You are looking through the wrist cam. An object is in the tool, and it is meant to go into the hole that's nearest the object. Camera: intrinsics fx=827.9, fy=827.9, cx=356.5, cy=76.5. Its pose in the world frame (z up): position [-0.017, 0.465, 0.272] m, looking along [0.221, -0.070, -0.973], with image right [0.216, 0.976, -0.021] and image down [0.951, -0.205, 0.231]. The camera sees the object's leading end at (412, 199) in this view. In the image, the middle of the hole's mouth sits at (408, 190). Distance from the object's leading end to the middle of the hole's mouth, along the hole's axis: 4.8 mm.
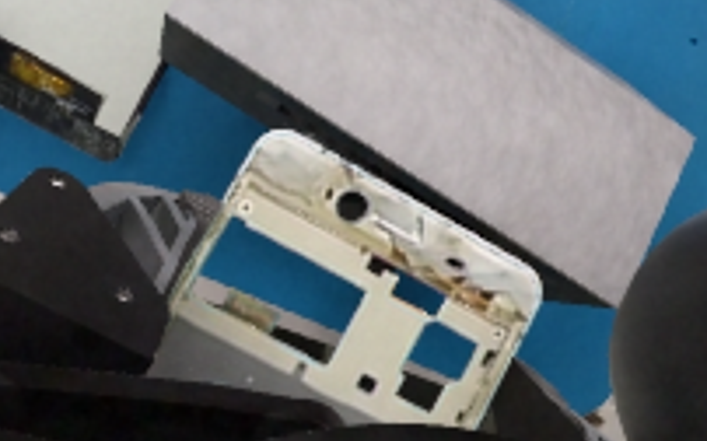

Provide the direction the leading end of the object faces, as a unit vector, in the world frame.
[-0.67, 0.64, -0.37]
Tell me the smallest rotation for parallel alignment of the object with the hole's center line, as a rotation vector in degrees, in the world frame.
[-5, -7, -3]
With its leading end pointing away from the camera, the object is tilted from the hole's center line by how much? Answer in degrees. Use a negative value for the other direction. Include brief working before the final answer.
If it were straight, the object would be seen about 77° from end-on
It's seen about 86° from end-on
Its rear end leans 86 - 77 = 9° further from the camera, so its leading end points nearer to the camera
=> -9
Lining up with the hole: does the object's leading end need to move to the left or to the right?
left
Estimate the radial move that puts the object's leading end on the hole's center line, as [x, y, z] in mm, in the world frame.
[6.6, -4.2, -13.2]
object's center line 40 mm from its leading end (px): (325, 360)
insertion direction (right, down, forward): [0.50, -0.81, 0.31]
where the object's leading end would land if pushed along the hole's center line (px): (422, 181)
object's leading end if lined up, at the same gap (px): (398, 207)
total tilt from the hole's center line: 9 degrees
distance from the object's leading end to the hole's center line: 15.4 mm
